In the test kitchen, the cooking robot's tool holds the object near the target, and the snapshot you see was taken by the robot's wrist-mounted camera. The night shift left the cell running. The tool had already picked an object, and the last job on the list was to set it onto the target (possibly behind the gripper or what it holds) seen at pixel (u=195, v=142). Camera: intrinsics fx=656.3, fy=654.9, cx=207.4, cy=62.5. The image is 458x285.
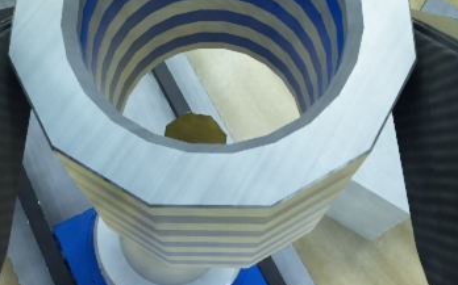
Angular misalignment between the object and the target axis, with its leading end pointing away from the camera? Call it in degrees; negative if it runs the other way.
2.9
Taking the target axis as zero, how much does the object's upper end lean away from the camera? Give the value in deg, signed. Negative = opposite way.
-2.9
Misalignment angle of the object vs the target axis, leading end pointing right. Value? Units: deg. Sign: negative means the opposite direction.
5.6
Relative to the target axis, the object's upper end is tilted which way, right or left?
Left
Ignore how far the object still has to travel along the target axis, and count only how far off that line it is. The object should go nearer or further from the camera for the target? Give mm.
Nearer, 1 mm.
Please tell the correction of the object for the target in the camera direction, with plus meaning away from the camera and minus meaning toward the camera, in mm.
-1 mm
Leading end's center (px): [211, 132]
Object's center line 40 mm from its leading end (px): [212, 25]
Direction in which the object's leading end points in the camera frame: [0.00, 0.42, 0.91]
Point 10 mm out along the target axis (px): [200, 122]
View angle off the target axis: 19.9 degrees
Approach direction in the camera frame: [-0.11, 0.44, 0.89]
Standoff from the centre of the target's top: 4 mm
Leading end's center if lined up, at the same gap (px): [197, 133]
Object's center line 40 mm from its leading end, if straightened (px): [247, 19]
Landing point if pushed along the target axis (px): [208, 141]
